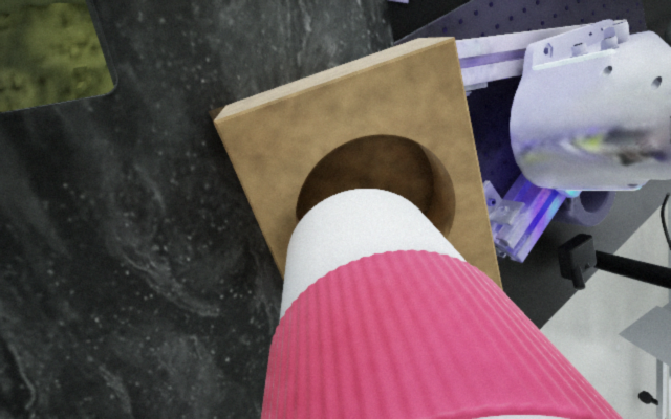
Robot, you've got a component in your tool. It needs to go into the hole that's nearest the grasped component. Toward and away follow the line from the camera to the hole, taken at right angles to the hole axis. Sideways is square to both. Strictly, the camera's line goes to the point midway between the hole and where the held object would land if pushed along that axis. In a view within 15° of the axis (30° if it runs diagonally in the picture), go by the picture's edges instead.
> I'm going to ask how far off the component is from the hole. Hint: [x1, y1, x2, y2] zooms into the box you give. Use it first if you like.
[140, 19, 540, 419]
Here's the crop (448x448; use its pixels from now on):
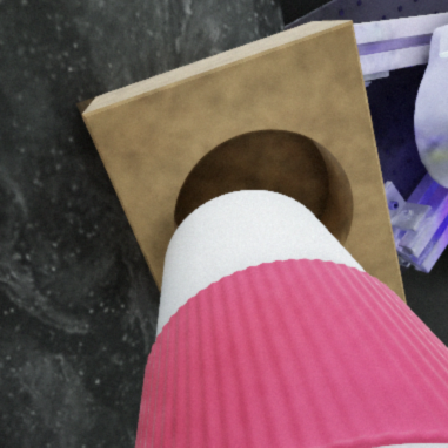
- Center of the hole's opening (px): (265, 220)
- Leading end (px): (247, 264)
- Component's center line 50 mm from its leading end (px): (273, 345)
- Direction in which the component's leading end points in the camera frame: [-0.11, -0.41, 0.90]
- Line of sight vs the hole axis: 26°
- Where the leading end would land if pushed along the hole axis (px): (245, 261)

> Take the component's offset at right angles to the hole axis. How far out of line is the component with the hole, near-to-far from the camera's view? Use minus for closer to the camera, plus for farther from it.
+13.3 mm

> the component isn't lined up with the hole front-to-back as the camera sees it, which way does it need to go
forward, toward the camera

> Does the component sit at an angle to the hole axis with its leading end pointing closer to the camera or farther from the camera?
Closer

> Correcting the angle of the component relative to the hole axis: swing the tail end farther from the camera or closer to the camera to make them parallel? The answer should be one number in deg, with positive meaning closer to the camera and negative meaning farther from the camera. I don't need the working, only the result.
2

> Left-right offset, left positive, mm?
14.5 mm

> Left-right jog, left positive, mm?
-14.5 mm

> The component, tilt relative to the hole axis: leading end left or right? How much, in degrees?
Right, 2°

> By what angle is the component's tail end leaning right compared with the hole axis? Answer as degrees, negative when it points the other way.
-2
